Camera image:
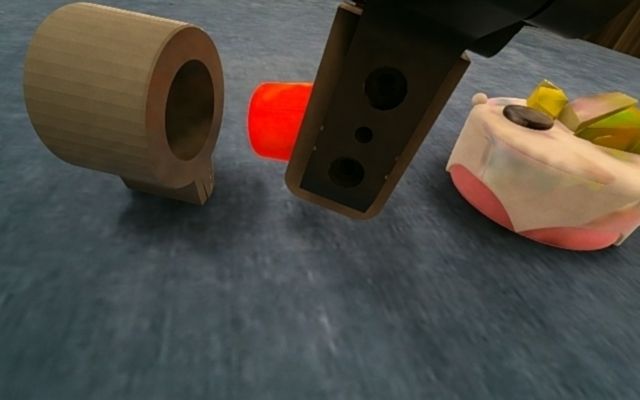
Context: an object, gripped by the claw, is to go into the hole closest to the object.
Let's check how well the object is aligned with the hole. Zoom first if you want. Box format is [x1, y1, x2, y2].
[90, 30, 300, 240]
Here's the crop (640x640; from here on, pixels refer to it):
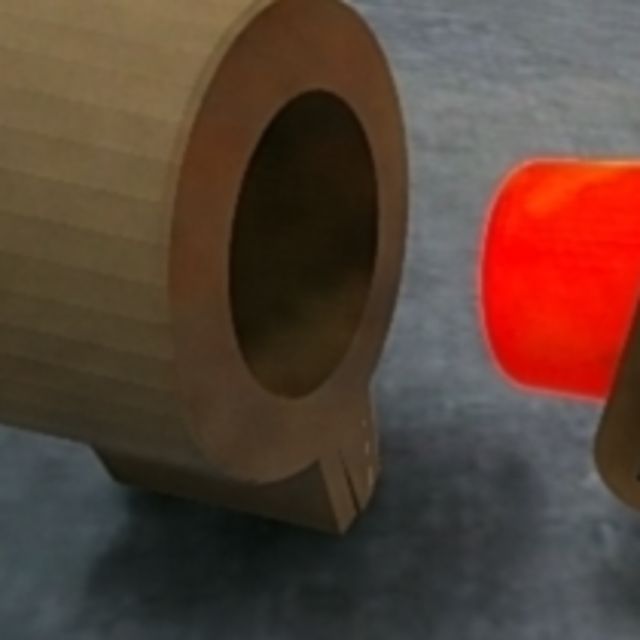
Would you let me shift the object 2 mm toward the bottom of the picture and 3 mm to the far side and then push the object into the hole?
Not yet. That move goes the wrong way. Swing the object's rear end 7° toward the bottom of the picture and 4° to the far side, pivoting on its leading end. Move the object 2 mm toward the bottom of the picture and 3 mm to the near side. Then guide it straight in.
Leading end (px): [513, 275]
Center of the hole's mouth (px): [313, 251]
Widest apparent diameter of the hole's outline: 312 px
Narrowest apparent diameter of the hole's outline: 146 px
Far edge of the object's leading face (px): [545, 283]
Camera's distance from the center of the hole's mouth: 9.5 cm
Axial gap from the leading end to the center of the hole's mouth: 17 mm
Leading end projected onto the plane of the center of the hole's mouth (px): [330, 235]
